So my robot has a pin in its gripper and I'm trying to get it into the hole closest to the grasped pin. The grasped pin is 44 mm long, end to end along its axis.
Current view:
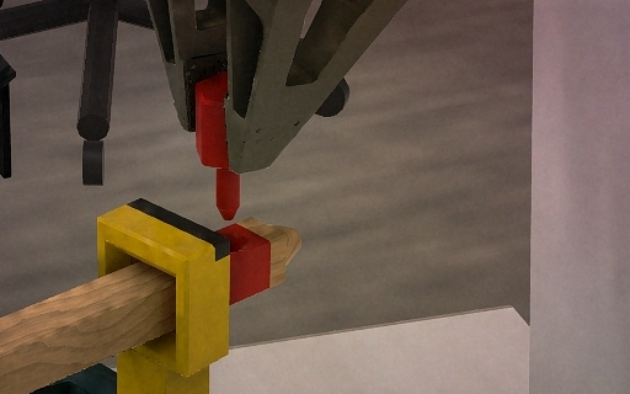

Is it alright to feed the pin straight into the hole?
Not yet. Tilt the pin's top 8° farther from the camera, pivoting on its lower end. Move the pin 2.8 mm closer to the camera. Then guide it straight in.
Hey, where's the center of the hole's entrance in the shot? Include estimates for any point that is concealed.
(226, 242)
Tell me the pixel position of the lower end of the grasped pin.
(228, 218)
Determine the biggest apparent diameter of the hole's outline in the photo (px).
40 px
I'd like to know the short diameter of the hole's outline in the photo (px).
19 px
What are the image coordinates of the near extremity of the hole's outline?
(226, 251)
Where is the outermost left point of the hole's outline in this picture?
(206, 241)
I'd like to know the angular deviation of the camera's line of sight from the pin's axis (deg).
54°
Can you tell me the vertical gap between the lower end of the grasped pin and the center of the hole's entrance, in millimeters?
6.3 mm
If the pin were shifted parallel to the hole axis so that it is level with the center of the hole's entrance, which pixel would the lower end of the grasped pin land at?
(227, 237)
